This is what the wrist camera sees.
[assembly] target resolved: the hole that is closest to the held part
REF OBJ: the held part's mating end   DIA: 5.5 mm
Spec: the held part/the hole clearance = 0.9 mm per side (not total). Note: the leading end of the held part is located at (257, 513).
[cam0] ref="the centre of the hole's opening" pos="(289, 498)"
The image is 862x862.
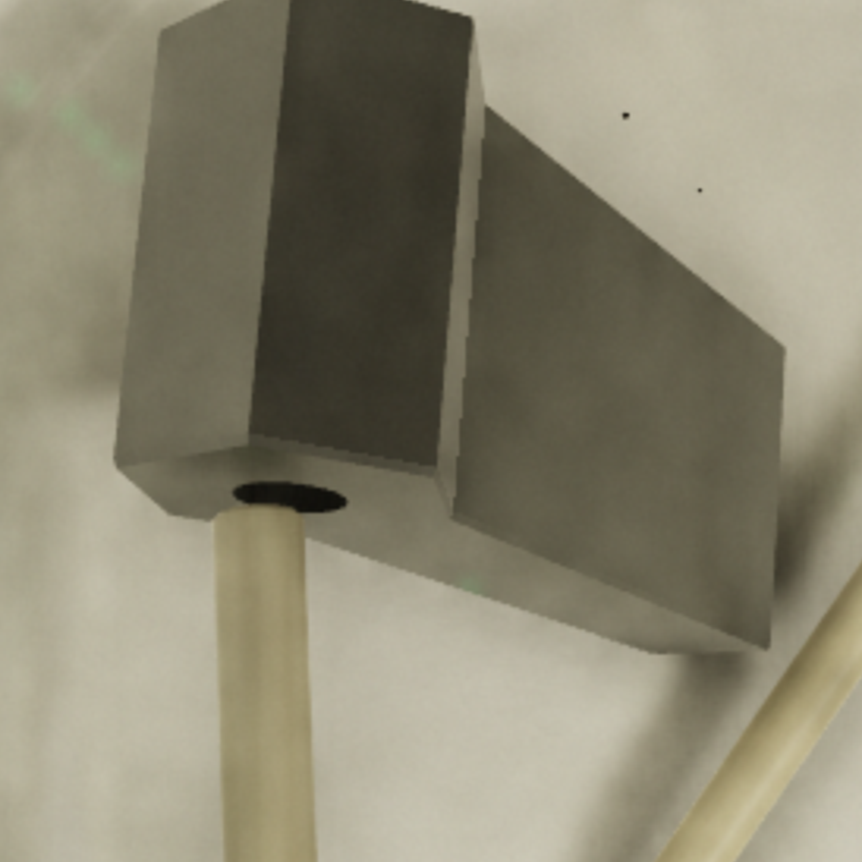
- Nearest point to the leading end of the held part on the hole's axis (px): (286, 534)
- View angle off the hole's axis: 76°
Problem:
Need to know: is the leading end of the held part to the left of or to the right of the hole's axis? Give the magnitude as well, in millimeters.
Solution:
Left, 1.9 mm
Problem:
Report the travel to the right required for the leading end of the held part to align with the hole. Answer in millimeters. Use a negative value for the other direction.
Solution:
+1.9
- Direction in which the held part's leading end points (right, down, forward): [-0.04, -0.99, 0.11]
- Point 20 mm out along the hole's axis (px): (260, 814)
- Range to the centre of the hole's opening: 9.1 cm
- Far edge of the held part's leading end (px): (257, 523)
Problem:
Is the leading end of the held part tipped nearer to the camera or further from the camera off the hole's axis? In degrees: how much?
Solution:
0°
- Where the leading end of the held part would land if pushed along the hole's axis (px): (261, 474)
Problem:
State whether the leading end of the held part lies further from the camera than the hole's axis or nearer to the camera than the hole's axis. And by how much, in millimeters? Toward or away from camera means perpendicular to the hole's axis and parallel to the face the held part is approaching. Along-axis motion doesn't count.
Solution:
Nearer, 4.9 mm
